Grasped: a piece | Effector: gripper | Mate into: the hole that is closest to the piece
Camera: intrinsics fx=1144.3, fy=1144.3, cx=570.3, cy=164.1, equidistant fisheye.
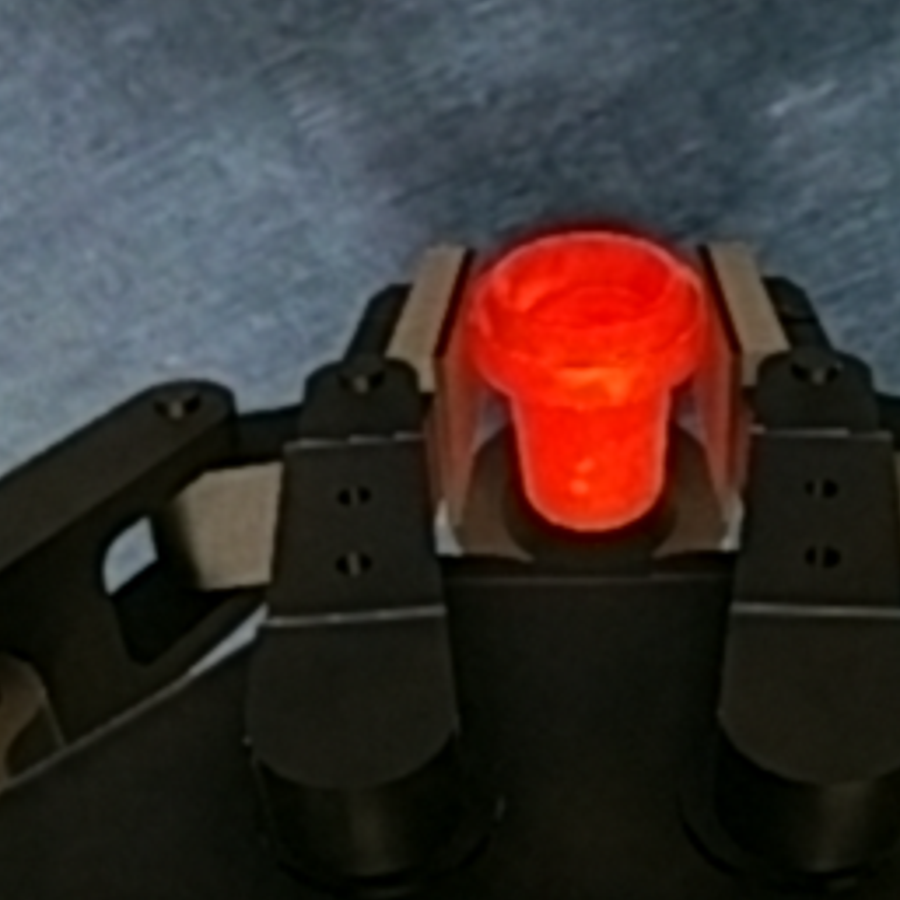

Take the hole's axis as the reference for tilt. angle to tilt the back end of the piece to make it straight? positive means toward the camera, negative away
+11°
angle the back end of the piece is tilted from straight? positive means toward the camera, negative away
-11°
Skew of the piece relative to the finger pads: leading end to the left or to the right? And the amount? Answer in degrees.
right, 1°
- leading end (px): (593, 490)
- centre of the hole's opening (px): (590, 502)
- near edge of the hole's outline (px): (592, 575)
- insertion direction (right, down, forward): [0.03, 0.82, 0.58]
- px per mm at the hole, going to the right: 6.9
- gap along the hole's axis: 2 mm
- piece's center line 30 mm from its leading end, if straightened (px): (588, 342)
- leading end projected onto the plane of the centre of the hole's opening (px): (594, 499)
